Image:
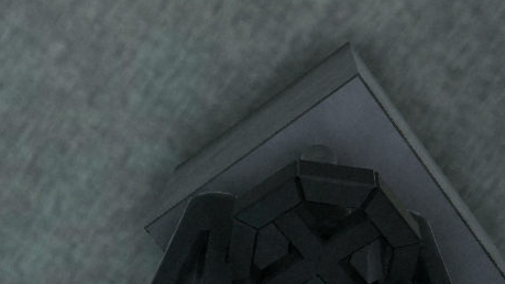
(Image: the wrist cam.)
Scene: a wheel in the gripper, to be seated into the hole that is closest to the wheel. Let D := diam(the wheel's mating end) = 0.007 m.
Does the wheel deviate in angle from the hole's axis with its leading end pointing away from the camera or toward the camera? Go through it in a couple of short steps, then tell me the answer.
If it were straight, the wheel would be seen about 14° from end-on
It's seen about 25° from end-on
Its rear end leans 25 - 14 = 11° away from the camera, so its leading end points toward the camera
Answer: Toward
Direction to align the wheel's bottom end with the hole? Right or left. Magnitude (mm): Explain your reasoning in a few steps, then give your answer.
Leading end at [318, 152], hole at [303, 217]
Gap along the axis ≈ 2.7 mm
Pushed straight in, it lands at [318, 147]
Its miss has a component of 15.3 px right
Scale that way ≈ 7.47 px/mm
Offset = 15.3 / 7.47 = 2.0 mm
Answer: Left, 2.0 mm
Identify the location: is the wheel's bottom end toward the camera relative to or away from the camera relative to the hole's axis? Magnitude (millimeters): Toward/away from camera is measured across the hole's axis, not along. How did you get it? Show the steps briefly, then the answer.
Leading end at [318, 152], hole at [303, 217]
Gap along the axis ≈ 2.7 mm
Pushed straight in, it lands at [318, 147]
Its miss has a component of 69.4 px toward the camera
Scale that way ≈ 7.21 px/mm
Offset = 69.4 / 7.21 = 9.6 mm
Answer: Toward, 9.6 mm
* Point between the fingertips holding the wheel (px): [319, 211]
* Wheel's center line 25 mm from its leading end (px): [320, 251]
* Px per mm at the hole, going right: 7.4
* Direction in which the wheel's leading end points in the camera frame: [0.03, -0.47, 0.88]
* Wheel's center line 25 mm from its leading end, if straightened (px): [320, 208]
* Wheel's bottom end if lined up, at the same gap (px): [303, 223]
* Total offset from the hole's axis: 9.8 mm
